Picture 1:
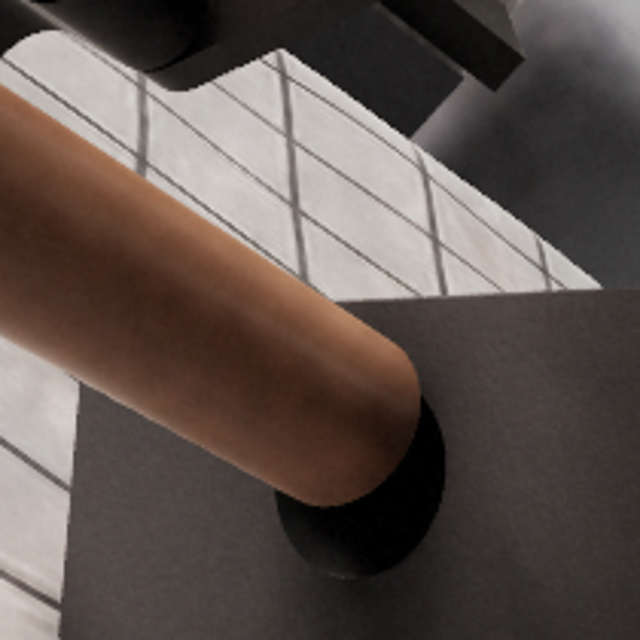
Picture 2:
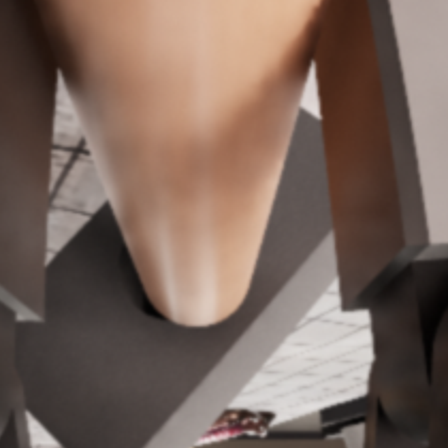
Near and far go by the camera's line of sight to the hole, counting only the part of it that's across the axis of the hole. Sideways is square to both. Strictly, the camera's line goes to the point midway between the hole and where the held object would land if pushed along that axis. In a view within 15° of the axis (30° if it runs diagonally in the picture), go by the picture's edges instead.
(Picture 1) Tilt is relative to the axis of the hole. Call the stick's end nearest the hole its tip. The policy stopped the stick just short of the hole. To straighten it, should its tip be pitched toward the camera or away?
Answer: Its tip should be pitched away from the camera.

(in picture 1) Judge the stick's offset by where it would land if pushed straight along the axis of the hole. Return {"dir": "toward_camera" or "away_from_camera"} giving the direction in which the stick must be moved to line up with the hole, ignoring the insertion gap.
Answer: {"dir": "toward_camera"}

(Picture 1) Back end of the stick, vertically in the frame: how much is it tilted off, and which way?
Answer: 11.3°, up

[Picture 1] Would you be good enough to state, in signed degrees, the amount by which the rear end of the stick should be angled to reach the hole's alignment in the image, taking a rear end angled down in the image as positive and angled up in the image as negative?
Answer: +11.3°

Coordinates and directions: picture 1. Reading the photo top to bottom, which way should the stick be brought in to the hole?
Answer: Toward the bottom

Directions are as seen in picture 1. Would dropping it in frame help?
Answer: Yes
